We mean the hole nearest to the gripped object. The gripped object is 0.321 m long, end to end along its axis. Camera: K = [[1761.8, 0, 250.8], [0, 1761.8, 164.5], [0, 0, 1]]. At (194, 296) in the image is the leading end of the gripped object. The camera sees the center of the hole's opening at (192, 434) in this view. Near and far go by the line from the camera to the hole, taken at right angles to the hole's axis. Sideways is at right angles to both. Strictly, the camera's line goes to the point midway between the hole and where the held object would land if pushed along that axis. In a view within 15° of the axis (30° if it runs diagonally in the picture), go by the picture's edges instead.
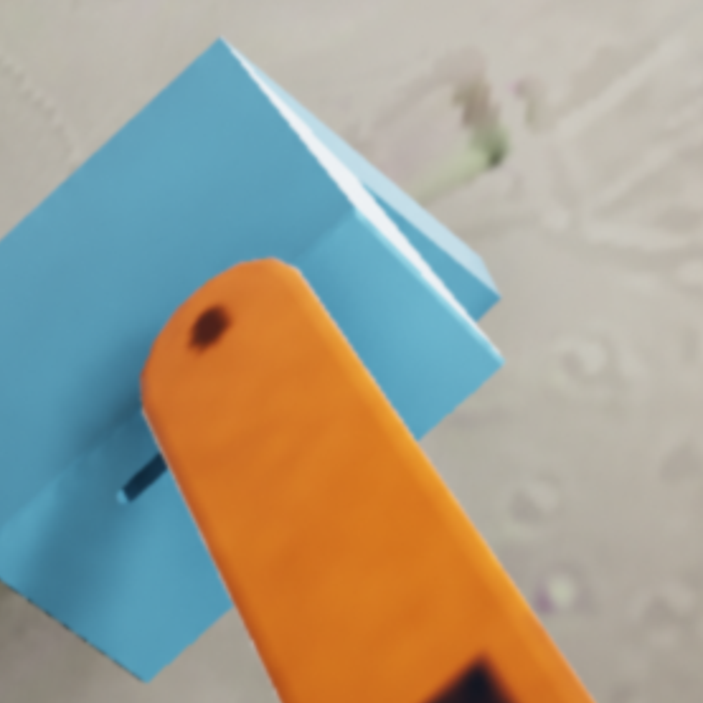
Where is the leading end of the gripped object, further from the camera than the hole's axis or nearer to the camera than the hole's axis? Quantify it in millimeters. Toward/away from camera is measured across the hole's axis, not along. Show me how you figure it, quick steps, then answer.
Leading end at (194, 296), hole at (192, 434)
Gap along the axis ≈ 1.6 mm
Pushed straight in, it lands at (188, 285)
Its miss has a component of 132.7 px nearer to the camera
Scale that way ≈ 10.87 px/mm
Offset = 132.7 / 10.87 = 12.2 mm
So: 12.2 mm nearer
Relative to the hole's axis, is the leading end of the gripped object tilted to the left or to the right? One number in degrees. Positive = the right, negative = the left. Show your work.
Leading end at (194, 296)
30 mm back along its center line: (339, 555)
If it were straight, that would be at (337, 550)
The difference has a component of 0.2 px to the right
At about 17.31 px/mm, that's 0.2 / 17.31 = 0.0 mm
Its rear end leans asin(0.0 / 30) = 0° that way
So: 0
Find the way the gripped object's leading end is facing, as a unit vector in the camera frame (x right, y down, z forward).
[-0.31, -0.44, 0.85]
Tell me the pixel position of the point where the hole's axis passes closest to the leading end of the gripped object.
(198, 445)
